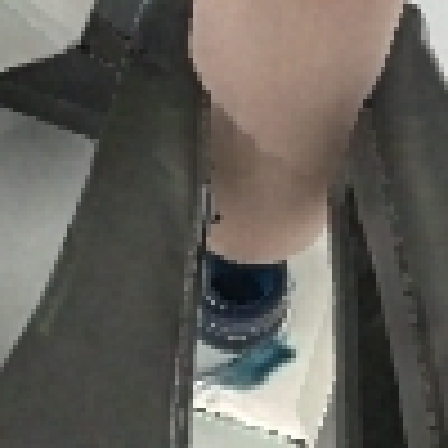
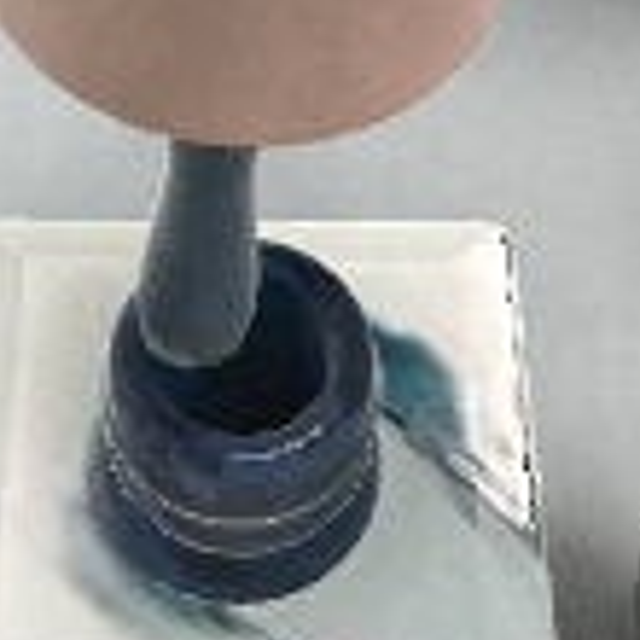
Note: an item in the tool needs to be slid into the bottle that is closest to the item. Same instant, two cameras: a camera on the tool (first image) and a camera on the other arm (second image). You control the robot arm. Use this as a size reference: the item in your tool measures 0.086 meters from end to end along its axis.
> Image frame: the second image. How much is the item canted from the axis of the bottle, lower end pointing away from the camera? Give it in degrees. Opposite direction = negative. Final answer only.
0
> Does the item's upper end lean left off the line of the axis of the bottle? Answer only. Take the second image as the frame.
no
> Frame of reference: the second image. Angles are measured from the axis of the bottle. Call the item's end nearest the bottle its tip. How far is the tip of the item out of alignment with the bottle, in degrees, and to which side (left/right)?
4 degrees, left
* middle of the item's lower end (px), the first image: (243, 249)
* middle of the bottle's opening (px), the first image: (240, 271)
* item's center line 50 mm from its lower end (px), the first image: (275, 102)
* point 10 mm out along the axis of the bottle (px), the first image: (246, 245)
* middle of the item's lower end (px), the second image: (192, 331)
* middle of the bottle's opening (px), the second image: (241, 344)
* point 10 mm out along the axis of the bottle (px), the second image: (244, 223)
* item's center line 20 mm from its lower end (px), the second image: (226, 35)
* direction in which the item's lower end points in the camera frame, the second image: [-0.09, 0.62, 0.78]
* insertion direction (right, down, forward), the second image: [-0.02, 0.61, 0.79]
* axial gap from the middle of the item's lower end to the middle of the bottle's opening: 2.0 mm
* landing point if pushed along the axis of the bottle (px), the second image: (192, 352)
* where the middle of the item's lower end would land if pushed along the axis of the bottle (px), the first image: (242, 254)
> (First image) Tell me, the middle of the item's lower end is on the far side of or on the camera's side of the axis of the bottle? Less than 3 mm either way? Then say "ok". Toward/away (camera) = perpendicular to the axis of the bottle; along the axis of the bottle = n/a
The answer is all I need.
ok
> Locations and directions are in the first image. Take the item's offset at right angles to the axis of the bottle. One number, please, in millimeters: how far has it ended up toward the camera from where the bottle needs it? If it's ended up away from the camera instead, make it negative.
-2.1 mm
